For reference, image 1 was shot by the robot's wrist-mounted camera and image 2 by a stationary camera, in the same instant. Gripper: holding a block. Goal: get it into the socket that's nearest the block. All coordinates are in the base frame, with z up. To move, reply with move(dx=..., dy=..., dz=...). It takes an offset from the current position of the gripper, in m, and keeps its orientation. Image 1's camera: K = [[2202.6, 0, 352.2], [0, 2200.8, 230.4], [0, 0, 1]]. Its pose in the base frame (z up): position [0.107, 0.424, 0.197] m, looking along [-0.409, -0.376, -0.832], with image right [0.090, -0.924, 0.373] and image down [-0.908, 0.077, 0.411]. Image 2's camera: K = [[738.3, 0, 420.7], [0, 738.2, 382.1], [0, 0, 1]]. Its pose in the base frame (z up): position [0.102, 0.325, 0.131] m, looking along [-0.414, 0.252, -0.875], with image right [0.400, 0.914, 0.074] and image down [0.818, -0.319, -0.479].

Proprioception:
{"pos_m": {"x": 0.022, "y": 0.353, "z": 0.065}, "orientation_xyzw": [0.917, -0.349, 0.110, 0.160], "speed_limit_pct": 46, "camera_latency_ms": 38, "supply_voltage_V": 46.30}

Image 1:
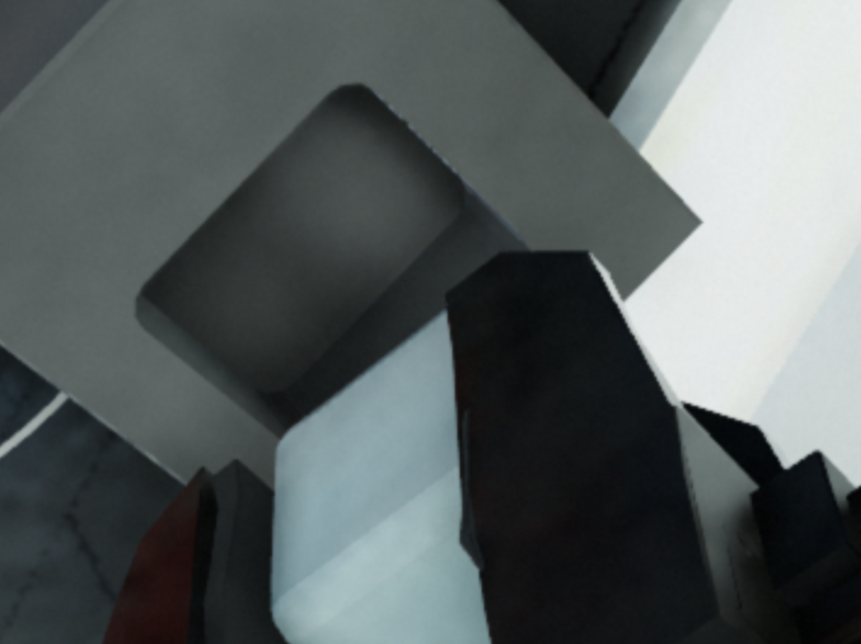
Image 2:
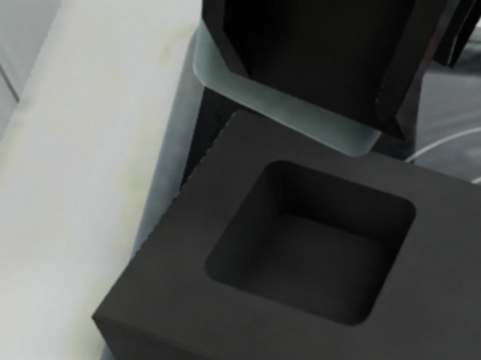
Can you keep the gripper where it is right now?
move(dx=0.000, dy=0.000, dz=0.000)
